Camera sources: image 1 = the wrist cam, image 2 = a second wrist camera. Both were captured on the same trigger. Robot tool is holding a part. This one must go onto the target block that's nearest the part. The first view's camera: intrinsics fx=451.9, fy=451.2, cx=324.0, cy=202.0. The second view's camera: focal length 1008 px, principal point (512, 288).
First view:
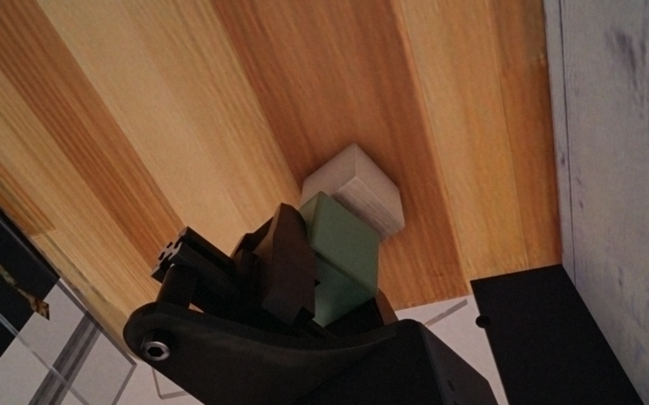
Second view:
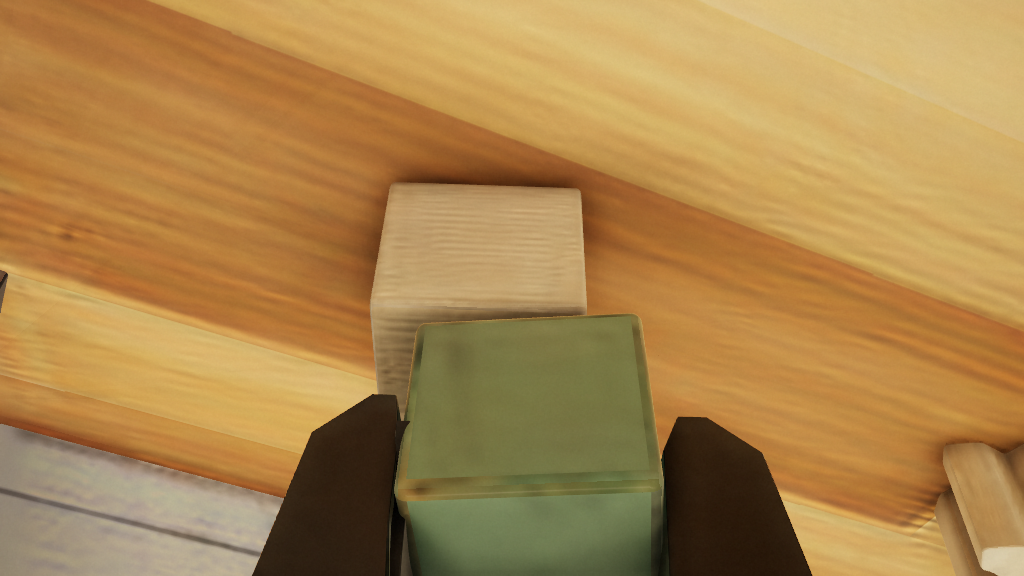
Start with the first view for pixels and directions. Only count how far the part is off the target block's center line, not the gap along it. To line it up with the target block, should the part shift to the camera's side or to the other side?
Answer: the other side
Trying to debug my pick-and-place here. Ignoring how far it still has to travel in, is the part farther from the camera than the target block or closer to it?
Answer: Closer
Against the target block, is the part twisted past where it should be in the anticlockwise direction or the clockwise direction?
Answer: anticlockwise
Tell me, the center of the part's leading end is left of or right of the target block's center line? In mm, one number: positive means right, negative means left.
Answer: -10.3
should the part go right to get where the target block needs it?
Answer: yes
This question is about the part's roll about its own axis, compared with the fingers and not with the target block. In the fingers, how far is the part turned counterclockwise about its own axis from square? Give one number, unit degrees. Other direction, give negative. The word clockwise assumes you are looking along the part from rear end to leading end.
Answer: 6
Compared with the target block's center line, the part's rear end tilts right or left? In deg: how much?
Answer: Left, 4°
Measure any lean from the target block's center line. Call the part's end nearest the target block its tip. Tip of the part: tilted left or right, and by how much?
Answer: Right by 4°
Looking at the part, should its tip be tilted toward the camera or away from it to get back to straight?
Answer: away
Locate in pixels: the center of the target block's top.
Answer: (351, 223)
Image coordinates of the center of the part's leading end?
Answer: (324, 233)
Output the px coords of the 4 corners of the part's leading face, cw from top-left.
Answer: (269, 232), (321, 187), (381, 234), (326, 272)
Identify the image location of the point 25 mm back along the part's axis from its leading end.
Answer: (315, 284)
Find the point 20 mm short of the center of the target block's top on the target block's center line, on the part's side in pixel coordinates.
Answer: (352, 257)
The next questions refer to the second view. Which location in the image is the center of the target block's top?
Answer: (477, 380)
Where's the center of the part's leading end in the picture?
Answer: (535, 398)
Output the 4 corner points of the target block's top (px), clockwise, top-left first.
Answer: (367, 305), (589, 312), (573, 446), (380, 440)
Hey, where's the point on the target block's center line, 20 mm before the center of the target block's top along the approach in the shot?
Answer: (471, 493)
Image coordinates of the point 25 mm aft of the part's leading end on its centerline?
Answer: (534, 546)
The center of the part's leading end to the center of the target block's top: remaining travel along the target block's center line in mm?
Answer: 8.7 mm
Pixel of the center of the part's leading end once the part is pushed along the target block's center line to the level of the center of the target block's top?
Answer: (535, 352)
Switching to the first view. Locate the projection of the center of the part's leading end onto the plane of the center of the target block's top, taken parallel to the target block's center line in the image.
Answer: (325, 219)
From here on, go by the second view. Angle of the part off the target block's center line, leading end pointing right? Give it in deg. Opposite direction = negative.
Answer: 0
